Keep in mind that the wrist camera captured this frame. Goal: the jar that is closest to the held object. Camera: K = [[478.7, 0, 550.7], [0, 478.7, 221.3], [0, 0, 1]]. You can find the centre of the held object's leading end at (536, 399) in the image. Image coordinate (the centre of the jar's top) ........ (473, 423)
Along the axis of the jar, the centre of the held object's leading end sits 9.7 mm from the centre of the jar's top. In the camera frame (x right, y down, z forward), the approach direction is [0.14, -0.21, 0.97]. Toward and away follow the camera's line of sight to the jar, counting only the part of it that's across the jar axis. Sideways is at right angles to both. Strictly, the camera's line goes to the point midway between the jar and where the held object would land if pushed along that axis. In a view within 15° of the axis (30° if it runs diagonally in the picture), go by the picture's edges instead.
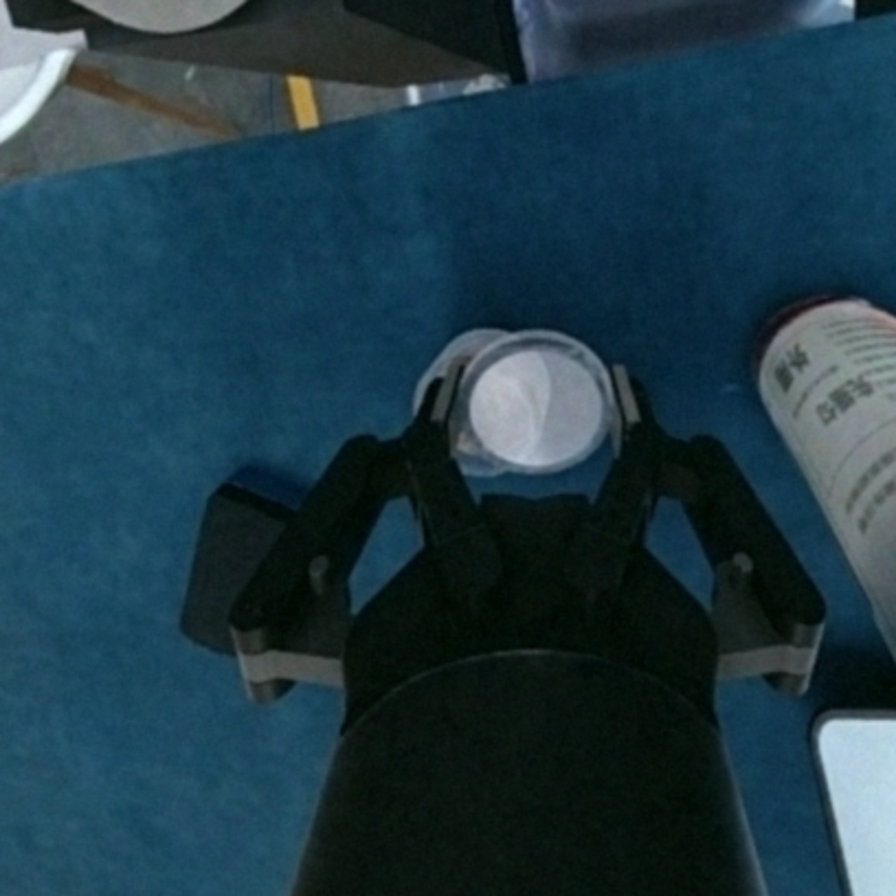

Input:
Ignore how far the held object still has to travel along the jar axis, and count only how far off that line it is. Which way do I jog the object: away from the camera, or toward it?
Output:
away
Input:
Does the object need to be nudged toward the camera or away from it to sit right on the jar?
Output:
Away from it
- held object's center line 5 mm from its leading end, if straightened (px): (533, 406)
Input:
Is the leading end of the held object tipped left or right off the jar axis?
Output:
left
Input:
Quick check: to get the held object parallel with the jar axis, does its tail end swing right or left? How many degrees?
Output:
left, 9 degrees
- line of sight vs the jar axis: 39 degrees
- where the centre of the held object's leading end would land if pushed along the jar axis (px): (539, 386)
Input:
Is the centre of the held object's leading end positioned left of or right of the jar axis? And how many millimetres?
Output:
right, 21 mm
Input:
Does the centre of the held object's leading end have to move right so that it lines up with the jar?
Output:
no
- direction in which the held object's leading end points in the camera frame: [-0.02, -0.25, 0.97]
